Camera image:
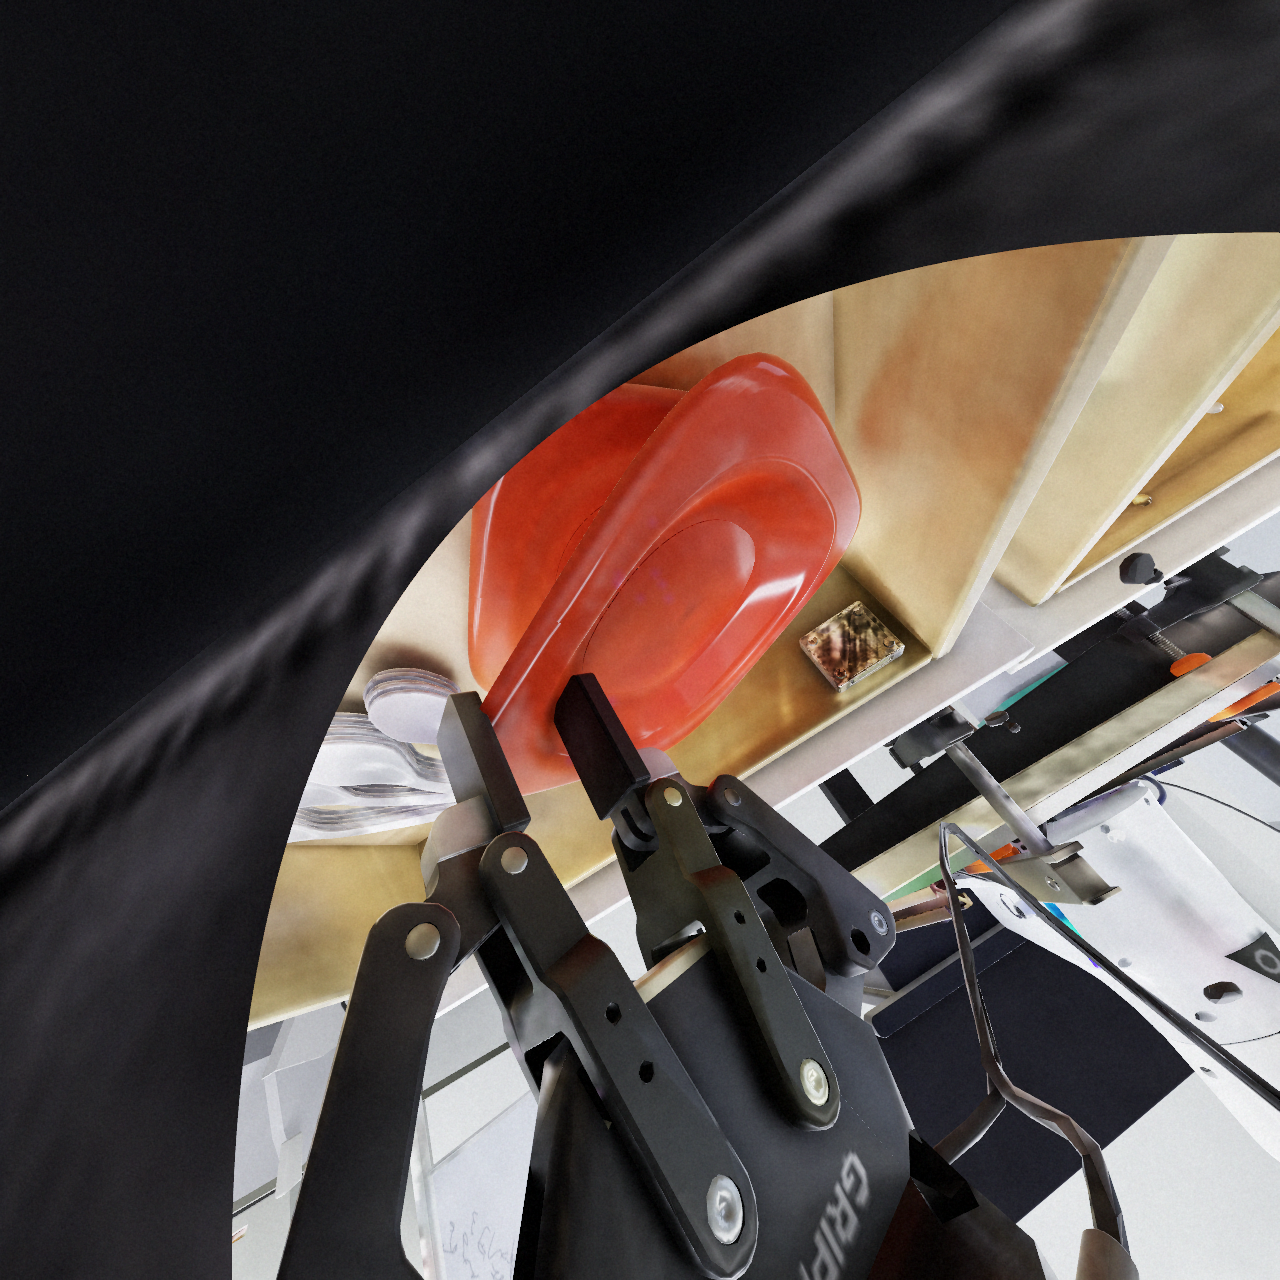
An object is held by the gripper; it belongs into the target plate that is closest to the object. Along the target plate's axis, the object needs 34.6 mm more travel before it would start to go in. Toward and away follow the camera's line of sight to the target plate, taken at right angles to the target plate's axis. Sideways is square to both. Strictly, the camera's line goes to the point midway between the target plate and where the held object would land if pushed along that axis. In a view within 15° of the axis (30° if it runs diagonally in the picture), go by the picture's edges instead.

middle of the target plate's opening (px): (652, 582)

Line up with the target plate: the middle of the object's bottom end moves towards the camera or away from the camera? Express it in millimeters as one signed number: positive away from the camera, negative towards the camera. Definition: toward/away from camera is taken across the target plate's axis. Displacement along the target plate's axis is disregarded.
21.5
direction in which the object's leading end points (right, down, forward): [-0.61, -0.64, 0.46]

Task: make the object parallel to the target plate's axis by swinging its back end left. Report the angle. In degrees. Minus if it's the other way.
11

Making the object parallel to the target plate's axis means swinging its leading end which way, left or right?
right
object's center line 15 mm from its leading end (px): (701, 640)
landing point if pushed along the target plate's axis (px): (634, 556)
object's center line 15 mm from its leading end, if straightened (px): (693, 644)
